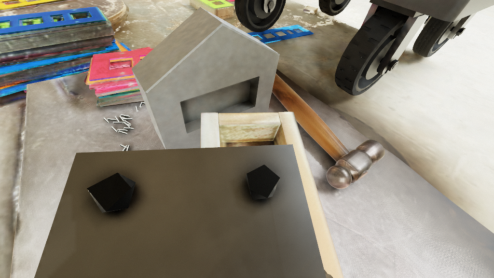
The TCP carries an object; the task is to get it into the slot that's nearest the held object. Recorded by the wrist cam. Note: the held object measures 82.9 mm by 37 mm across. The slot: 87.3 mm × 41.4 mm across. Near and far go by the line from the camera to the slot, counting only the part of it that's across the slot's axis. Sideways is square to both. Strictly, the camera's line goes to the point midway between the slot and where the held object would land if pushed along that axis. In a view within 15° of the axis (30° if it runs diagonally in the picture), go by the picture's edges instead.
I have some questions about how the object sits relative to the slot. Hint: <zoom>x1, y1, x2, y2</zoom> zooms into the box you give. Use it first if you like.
<zoom>130, 20, 340, 230</zoom>
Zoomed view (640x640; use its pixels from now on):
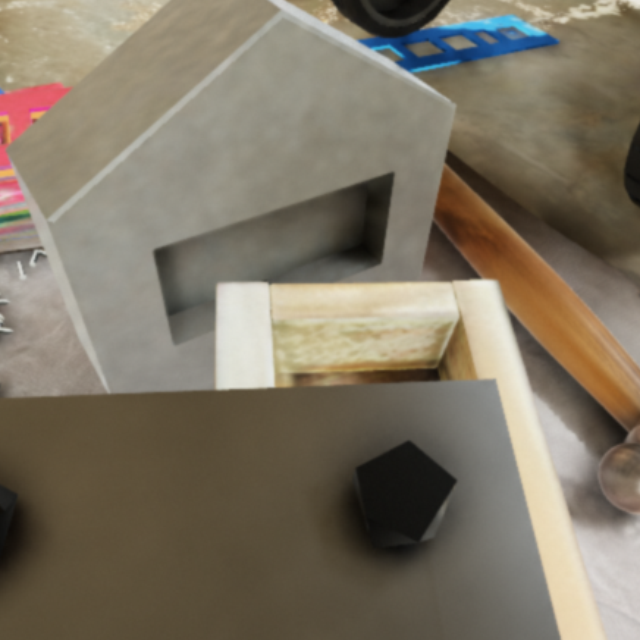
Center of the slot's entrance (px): (285, 257)
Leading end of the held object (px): (355, 317)
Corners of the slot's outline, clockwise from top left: (152, 249), (395, 171), (381, 263), (173, 346)
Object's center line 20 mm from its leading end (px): (362, 372)
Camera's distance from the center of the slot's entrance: 21.3 cm
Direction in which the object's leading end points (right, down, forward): [-0.12, -0.85, 0.52]
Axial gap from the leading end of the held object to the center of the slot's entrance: 36.4 mm
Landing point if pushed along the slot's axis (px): (295, 252)
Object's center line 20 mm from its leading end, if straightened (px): (393, 359)

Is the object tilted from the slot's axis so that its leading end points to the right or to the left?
Right

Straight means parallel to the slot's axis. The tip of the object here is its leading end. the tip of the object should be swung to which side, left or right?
left
